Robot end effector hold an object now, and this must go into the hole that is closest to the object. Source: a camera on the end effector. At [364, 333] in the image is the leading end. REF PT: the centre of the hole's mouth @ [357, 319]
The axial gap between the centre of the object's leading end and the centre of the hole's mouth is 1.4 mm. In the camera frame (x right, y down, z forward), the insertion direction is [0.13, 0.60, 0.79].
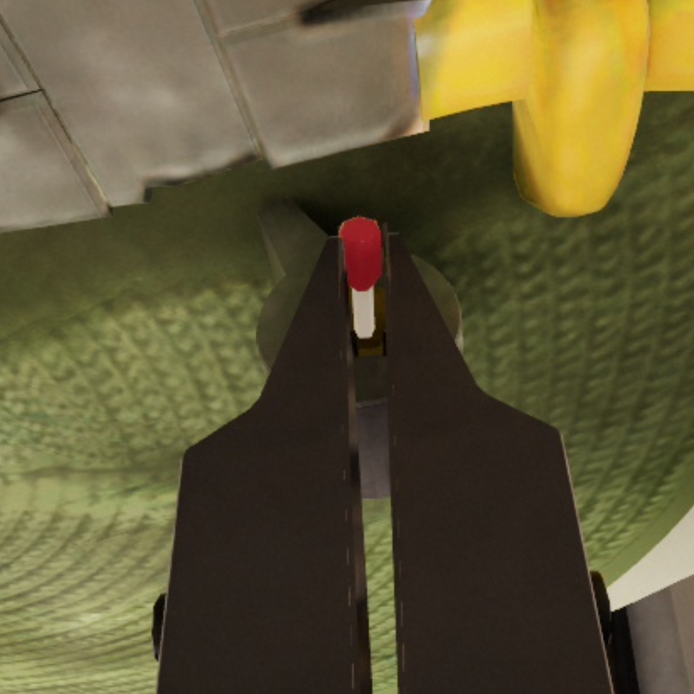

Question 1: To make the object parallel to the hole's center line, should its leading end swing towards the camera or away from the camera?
away
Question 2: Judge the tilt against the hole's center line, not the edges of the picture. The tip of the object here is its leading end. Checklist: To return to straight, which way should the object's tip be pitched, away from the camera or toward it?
The tip should be pitched 3° away from the camera.
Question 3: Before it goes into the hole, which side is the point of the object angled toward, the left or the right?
It's angled toward the left.
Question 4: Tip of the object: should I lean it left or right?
Right.
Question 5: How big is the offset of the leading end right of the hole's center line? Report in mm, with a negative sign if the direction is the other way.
+0.5
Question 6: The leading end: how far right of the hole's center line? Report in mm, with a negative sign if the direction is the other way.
+0.5
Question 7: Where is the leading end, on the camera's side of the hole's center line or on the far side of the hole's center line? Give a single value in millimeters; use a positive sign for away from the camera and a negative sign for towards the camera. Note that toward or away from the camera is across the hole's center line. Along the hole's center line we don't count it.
-3.5
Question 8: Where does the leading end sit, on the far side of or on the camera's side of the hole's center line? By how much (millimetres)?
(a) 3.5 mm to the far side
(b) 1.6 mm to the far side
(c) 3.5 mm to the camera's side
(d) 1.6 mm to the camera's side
c
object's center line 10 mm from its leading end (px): [360, 268]
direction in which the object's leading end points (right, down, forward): [0.06, 0.65, 0.75]
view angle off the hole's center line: 41°
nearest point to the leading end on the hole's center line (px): [355, 311]
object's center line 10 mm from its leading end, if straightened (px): [354, 273]
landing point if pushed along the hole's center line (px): [365, 341]
